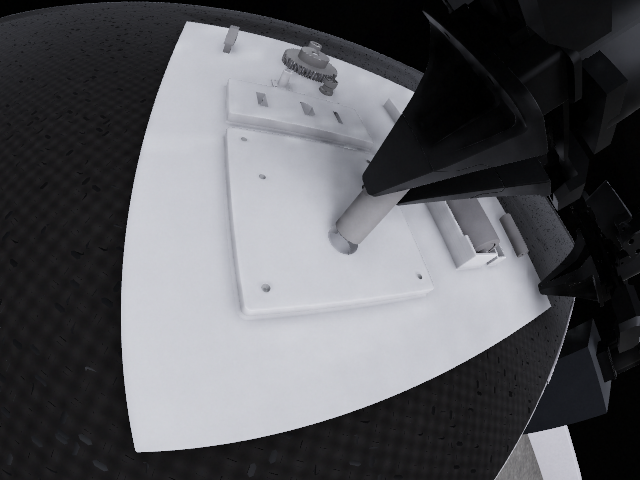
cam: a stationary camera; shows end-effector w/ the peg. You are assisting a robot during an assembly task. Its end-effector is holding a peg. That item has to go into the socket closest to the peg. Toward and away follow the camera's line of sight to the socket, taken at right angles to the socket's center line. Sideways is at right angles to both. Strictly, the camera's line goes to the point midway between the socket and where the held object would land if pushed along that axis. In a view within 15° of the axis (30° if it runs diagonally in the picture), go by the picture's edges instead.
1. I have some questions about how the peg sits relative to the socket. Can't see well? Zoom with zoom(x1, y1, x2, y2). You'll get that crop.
zoom(290, 180, 390, 280)
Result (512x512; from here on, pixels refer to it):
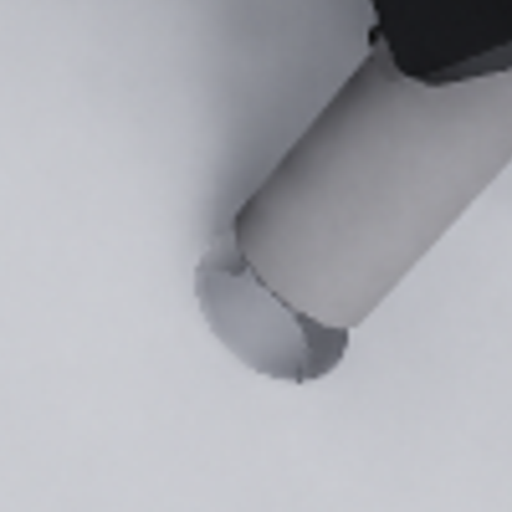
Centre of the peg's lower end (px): (297, 269)
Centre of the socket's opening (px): (274, 304)
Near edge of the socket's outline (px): (231, 350)
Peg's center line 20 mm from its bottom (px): (428, 120)
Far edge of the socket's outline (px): (313, 261)
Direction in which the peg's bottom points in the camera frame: [-0.55, 0.67, 0.50]
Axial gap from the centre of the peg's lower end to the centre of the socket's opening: 5.4 mm
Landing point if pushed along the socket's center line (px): (270, 299)
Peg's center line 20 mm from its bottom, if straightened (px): (411, 146)
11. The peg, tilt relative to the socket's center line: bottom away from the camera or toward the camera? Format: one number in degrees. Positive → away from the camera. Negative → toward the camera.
-17
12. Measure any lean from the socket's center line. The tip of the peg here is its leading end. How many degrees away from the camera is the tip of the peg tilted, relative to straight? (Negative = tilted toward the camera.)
-17°
